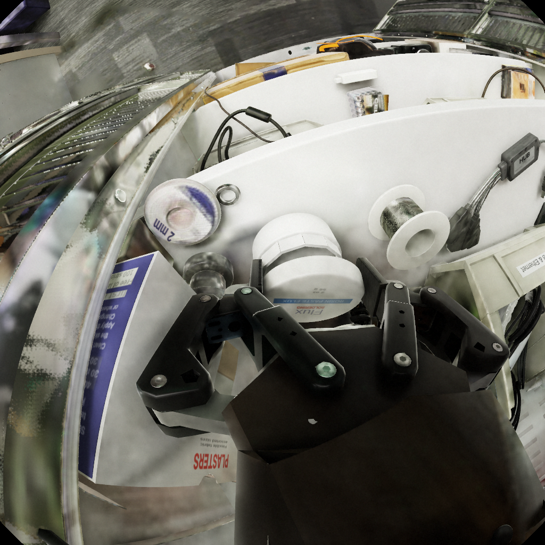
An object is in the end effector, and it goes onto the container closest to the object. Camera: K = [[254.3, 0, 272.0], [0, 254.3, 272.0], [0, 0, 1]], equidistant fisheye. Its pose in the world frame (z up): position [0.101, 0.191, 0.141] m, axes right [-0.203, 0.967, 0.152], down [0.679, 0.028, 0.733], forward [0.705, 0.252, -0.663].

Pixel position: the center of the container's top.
[302, 276]

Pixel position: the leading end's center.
[311, 284]

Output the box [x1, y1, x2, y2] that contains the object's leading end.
[260, 254, 361, 306]

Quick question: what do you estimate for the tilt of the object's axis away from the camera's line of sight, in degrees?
60°

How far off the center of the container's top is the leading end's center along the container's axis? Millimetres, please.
9.5 mm

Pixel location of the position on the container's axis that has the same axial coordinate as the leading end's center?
[306, 288]

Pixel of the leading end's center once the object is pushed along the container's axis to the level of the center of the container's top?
[307, 273]

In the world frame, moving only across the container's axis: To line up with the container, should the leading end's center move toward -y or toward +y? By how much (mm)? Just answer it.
-y, 2.5 mm

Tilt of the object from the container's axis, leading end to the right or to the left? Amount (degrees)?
Right, 9°

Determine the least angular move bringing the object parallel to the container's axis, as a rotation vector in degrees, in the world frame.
[-5, -10, 0]

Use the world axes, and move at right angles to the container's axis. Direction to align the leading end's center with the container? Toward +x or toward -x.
+x

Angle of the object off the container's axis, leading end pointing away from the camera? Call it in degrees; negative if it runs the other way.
-7

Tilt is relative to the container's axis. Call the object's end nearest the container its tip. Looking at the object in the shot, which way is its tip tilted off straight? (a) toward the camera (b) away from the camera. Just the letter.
a

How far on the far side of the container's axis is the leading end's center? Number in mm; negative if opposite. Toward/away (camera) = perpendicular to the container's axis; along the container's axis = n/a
-1.4

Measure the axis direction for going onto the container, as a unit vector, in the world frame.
[0.00, 0.00, -1.00]

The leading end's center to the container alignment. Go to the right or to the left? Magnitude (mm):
Left, 3.6 mm

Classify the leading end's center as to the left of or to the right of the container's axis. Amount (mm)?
Right, 3.6 mm

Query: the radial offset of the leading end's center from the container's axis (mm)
3.9 mm
